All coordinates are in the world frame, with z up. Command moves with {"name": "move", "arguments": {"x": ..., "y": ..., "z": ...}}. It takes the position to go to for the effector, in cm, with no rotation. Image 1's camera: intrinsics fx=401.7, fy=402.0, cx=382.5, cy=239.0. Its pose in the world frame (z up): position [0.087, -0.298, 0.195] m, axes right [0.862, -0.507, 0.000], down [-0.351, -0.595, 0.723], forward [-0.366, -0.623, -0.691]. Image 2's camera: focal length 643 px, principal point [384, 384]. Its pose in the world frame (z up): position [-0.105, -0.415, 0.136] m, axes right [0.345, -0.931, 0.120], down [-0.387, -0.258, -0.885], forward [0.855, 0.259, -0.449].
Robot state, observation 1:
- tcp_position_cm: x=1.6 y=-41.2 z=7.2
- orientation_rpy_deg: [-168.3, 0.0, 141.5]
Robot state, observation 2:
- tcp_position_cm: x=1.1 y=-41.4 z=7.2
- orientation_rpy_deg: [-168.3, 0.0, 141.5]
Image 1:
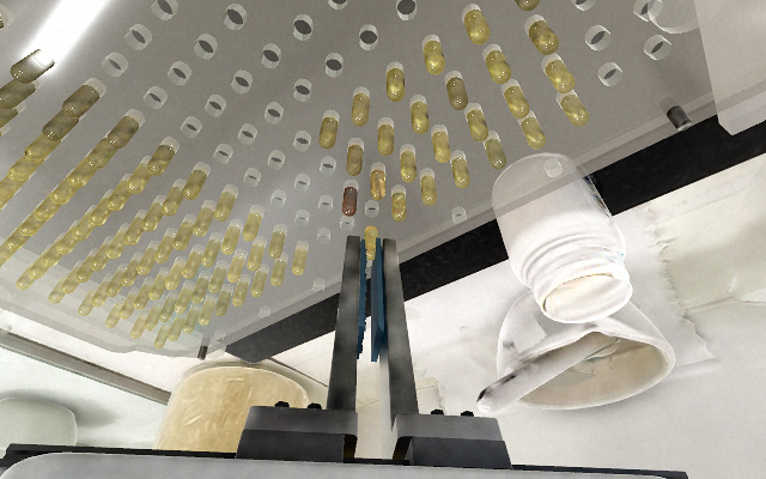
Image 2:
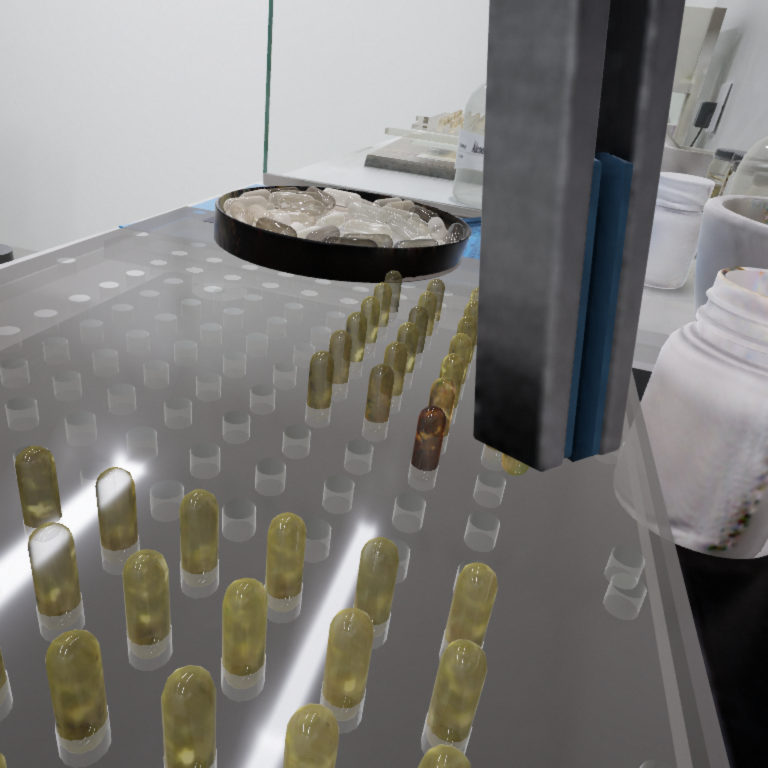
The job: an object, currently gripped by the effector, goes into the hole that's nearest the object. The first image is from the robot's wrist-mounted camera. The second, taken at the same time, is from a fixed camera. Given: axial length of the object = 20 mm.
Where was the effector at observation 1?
x=1.6 y=-41.2 z=7.2

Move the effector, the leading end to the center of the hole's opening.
{"name": "move", "arguments": {"x": 1.4, "y": -41.0, "z": 6.7}}
